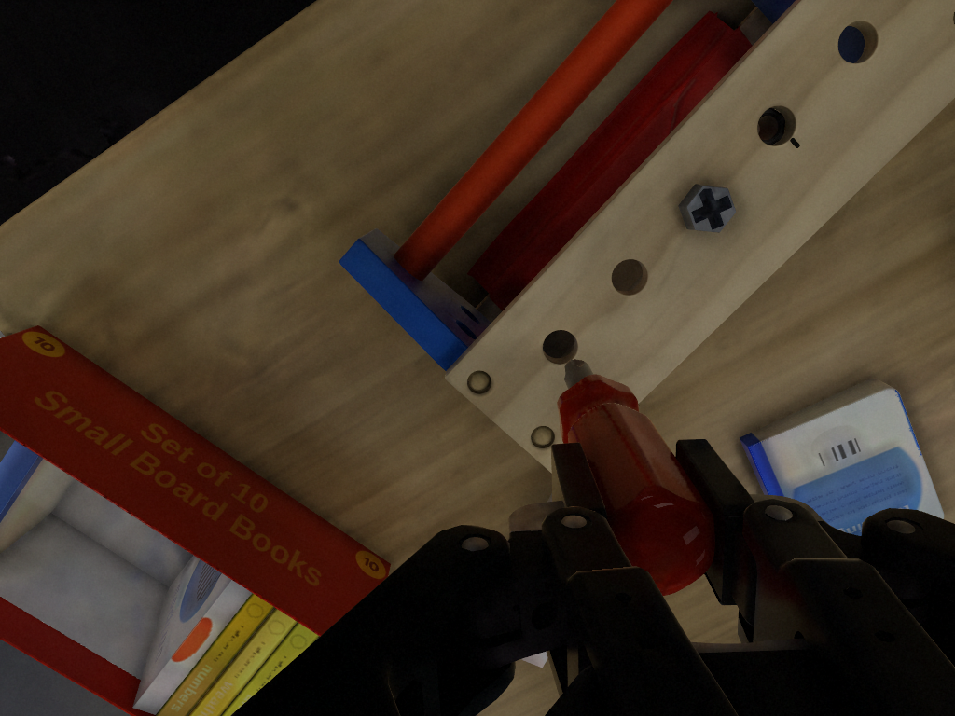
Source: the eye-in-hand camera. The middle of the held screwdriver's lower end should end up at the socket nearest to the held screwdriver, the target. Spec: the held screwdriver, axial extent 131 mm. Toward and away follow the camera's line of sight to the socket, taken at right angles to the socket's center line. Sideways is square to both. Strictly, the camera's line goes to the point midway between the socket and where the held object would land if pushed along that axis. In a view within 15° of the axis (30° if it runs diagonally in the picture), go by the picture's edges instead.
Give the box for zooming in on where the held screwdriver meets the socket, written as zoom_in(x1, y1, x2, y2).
zoom_in(510, 300, 610, 400)
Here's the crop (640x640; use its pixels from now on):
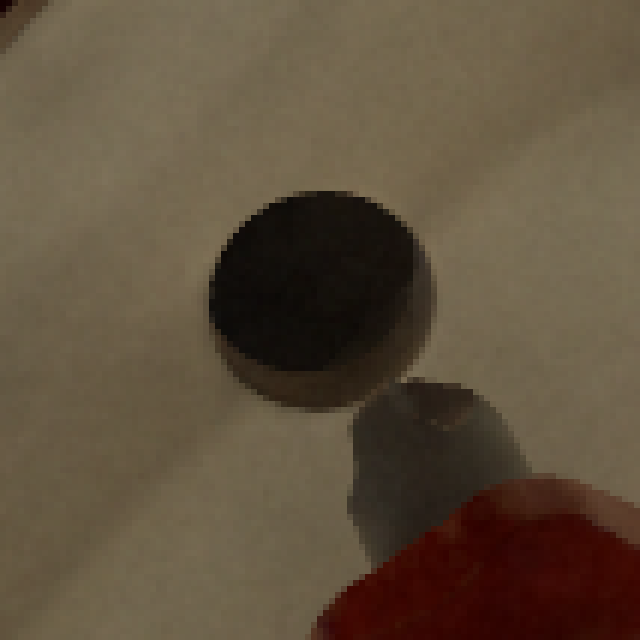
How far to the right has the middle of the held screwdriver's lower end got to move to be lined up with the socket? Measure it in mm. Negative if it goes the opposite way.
-2
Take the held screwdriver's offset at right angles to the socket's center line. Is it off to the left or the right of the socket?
right
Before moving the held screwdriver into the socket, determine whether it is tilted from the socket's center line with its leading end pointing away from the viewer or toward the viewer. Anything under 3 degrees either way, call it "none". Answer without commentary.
none
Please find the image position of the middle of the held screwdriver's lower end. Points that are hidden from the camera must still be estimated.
(400, 409)
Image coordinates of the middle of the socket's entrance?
(322, 301)
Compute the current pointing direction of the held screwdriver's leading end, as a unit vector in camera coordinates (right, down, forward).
[0.00, -0.28, 0.96]
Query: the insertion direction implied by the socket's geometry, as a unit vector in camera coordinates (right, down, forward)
[0.00, -0.26, 0.96]
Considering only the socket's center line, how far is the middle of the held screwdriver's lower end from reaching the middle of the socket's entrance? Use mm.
28 mm
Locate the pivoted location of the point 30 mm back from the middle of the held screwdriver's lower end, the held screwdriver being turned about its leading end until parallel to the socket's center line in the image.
(473, 562)
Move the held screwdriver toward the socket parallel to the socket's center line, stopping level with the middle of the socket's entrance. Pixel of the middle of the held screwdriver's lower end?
(346, 295)
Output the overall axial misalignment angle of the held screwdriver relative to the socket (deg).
1 degree
